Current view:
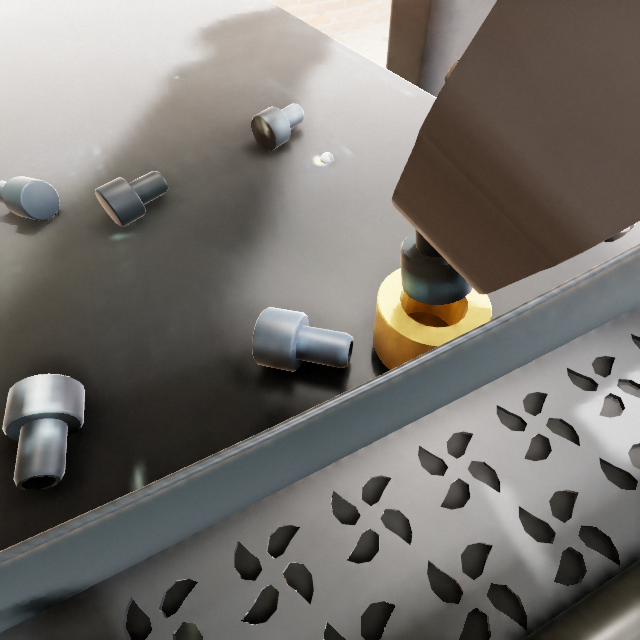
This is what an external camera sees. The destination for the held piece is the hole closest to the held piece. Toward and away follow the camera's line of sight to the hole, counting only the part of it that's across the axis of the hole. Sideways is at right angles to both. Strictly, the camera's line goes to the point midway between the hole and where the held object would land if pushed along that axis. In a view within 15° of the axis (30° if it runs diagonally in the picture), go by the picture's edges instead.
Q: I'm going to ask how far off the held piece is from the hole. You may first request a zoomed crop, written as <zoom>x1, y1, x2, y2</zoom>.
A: <zoom>360, 240, 500, 380</zoom>
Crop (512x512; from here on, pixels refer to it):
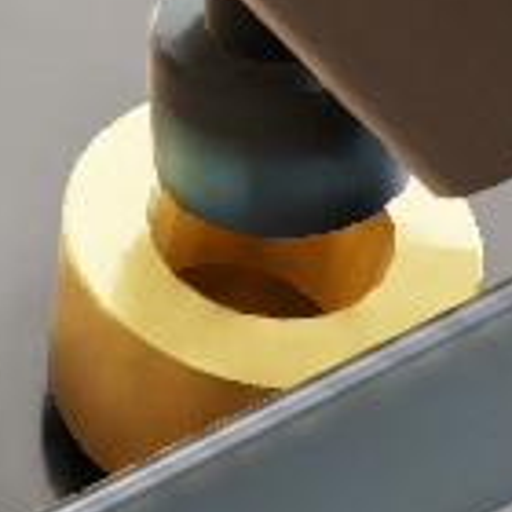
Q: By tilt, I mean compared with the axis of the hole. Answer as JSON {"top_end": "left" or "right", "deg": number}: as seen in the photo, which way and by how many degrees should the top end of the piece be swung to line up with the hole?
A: {"top_end": "right", "deg": 10.8}
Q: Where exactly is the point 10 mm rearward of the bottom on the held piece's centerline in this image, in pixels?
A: (284, 59)
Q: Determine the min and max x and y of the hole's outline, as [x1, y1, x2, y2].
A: [146, 135, 395, 319]
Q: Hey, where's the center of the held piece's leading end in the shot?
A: (281, 159)
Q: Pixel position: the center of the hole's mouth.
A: (269, 222)
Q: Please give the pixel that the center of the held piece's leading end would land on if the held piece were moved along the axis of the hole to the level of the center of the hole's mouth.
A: (258, 236)
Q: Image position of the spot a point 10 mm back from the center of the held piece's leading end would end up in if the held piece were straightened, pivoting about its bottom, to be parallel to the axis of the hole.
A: (308, 67)
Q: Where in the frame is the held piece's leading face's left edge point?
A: (156, 146)
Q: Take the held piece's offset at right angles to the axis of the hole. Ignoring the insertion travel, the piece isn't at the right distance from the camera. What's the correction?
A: Move it farther from the camera.
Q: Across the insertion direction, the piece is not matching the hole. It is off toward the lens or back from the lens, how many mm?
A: Toward the lens, 2 mm.
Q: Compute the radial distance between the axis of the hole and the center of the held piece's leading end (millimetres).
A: 2
